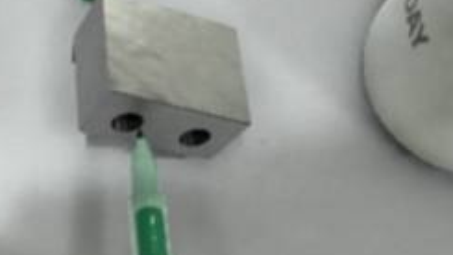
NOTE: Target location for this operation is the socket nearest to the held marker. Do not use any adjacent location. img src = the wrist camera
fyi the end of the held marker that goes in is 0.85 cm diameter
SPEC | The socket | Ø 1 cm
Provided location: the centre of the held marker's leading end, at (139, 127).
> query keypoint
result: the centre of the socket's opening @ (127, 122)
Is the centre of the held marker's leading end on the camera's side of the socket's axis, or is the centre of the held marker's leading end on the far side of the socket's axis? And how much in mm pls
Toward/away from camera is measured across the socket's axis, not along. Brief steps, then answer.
Leading end at (139, 127), socket at (127, 122)
Gap along the axis ≈ 0.1 mm
Pushed straight in, it lands at (139, 126)
Its miss has a component of 5.3 px away from the camera
Scale that way ≈ 1.89 px/mm
Offset = 5.3 / 1.89 = 2.8 mm
So: Far side, 2.8 mm
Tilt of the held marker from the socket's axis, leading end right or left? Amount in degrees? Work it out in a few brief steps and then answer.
Leading end at (139, 127)
30 mm back along its center line: (147, 214)
If it were straight, that would be at (147, 214)
The difference has a component of 0.9 px right
At about 3.51 px/mm, that's 0.9 / 3.51 = 0.3 mm
Its tail end leans asin(0.3 / 30) = 1° that way, so its leading end points left
So: Left, 1°
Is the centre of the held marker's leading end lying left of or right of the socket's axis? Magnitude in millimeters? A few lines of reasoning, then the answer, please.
Leading end at (139, 127), socket at (127, 122)
Gap along the axis ≈ 0.1 mm
Pushed straight in, it lands at (139, 126)
Its miss has a component of 11.6 px right
Scale that way ≈ 3.33 px/mm
Offset = 11.6 / 3.33 = 3.5 mm
So: Right, 3.5 mm
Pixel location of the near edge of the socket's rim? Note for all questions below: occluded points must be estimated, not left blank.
(126, 113)
